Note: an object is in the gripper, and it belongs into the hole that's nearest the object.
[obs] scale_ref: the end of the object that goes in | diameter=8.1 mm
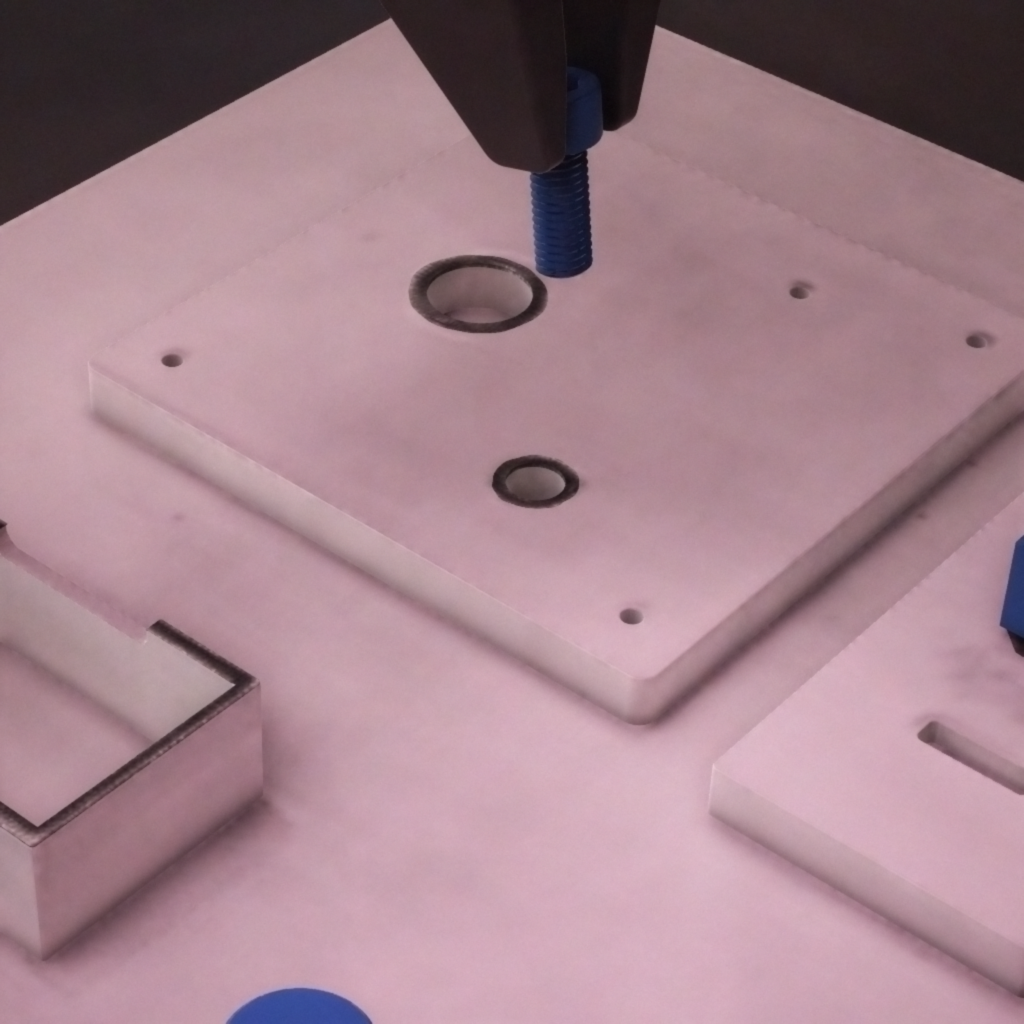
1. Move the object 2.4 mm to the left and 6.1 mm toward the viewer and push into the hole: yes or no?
No. Swing the object's tail end 6° to the right and 5° toward the viewer, pivoting on its lower end. Then make that move, and slide it straight in.
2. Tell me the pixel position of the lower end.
(564, 265)
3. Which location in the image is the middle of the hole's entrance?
(535, 481)
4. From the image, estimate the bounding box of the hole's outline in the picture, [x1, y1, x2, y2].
[505, 463, 565, 500]
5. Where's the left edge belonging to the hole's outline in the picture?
(505, 479)
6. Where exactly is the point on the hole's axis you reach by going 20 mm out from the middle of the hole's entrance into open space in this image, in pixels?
(541, 371)
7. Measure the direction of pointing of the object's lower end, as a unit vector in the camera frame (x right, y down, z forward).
[0.06, 0.84, 0.55]
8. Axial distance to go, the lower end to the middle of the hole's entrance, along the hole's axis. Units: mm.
34.2 mm
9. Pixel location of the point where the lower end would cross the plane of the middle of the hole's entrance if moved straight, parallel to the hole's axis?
(552, 457)
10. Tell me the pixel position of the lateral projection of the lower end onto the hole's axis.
(546, 289)
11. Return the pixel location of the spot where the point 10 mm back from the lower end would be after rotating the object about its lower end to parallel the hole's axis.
(567, 206)
